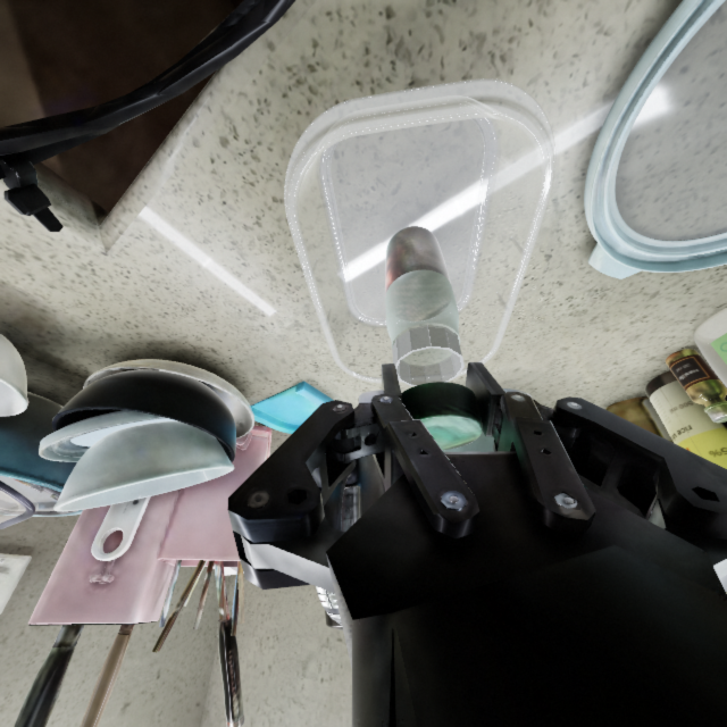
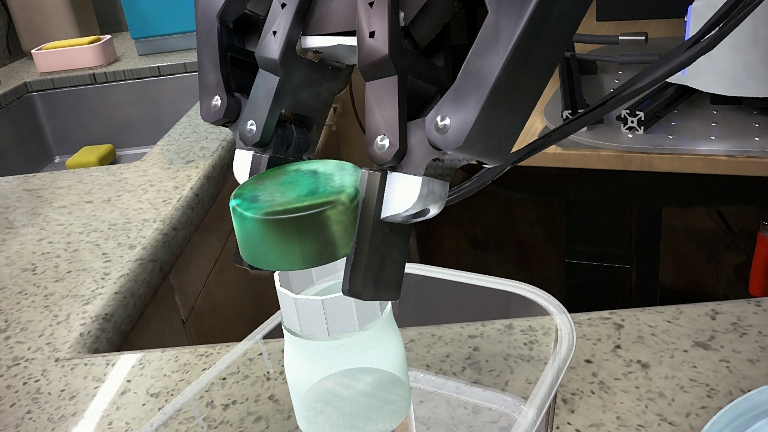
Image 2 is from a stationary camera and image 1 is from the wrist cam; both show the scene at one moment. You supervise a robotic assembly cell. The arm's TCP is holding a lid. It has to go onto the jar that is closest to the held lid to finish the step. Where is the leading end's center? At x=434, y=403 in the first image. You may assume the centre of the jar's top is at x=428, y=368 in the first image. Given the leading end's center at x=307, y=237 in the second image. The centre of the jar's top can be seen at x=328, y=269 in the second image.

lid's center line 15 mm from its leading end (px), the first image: x=438, y=431
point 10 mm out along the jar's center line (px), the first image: x=431, y=384
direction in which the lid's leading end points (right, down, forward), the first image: [0.01, -0.80, 0.60]
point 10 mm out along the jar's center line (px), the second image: x=323, y=242
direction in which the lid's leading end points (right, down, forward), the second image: [0.13, 0.90, 0.42]
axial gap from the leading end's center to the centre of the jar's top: 16 mm
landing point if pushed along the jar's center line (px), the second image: x=316, y=282
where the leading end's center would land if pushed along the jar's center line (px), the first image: x=430, y=377
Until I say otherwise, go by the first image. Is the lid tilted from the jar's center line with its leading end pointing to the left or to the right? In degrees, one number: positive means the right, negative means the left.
0
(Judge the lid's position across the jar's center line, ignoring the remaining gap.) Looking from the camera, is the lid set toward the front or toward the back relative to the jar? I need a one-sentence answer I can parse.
It is set toward the back.
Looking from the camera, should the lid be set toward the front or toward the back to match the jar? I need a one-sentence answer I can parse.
It should be set toward the front.
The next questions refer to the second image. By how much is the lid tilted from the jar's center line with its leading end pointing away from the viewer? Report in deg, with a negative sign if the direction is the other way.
0
